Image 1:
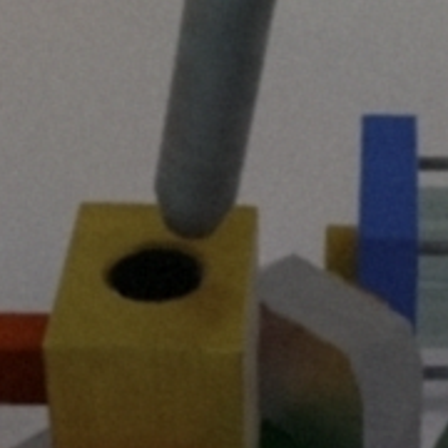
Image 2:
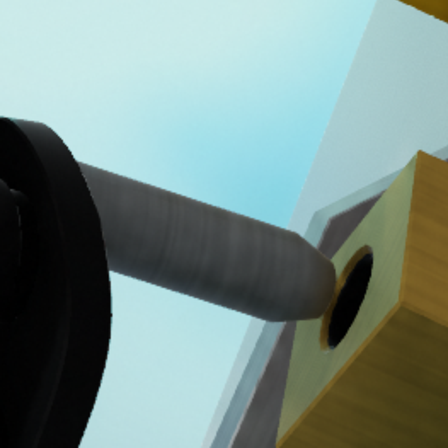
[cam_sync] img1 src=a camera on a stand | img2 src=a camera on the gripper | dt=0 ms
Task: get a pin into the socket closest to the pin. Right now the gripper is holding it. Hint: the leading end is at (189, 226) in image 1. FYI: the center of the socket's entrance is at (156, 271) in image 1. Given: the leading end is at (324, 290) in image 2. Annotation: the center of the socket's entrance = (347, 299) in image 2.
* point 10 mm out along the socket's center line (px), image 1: (150, 183)
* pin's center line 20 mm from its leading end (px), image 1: (222, 41)
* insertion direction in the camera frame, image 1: [0.01, 0.83, 0.56]
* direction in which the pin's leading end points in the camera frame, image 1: [-0.19, 0.83, 0.53]
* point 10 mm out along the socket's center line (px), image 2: (244, 250)
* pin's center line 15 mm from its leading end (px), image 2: (165, 239)
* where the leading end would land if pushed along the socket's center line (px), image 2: (358, 306)
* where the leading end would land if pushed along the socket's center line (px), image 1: (191, 253)

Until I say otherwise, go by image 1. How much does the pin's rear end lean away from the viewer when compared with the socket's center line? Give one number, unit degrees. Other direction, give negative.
0.0

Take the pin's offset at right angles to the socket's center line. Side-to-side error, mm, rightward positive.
3.4 mm

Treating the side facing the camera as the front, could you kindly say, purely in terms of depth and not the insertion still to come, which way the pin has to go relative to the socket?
Toward the front

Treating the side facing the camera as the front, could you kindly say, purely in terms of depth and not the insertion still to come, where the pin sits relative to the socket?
Behind it

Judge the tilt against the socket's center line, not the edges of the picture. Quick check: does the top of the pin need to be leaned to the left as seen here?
Yes.

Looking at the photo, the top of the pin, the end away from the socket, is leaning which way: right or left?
right
